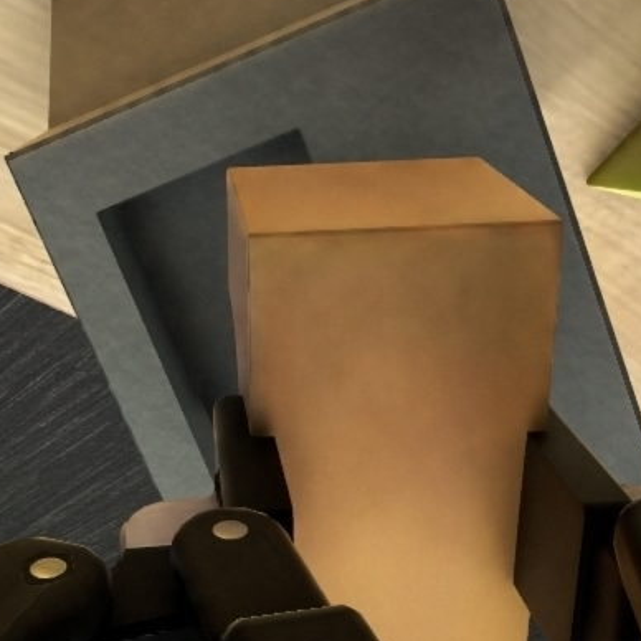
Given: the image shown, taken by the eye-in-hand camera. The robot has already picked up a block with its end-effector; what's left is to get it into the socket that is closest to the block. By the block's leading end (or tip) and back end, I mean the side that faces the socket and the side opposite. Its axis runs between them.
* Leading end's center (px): [346, 396]
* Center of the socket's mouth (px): [275, 364]
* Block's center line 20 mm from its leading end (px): [369, 450]
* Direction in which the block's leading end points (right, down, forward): [-0.04, -0.38, 0.92]
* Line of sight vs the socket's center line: 17°
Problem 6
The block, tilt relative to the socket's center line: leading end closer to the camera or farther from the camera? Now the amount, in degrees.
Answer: 5° closer
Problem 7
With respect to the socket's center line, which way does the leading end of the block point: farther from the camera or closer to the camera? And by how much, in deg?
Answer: 5° closer
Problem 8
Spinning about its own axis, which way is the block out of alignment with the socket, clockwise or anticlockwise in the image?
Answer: It's out clockwise.
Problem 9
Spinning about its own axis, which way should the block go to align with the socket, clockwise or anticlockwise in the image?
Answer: It should go anticlockwise.
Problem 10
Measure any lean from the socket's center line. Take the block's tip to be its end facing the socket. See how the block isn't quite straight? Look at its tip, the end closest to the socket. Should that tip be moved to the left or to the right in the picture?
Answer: Right
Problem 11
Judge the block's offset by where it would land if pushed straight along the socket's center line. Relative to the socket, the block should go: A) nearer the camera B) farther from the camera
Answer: B
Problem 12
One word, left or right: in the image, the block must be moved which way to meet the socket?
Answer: left
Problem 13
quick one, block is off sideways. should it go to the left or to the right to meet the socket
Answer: to the left
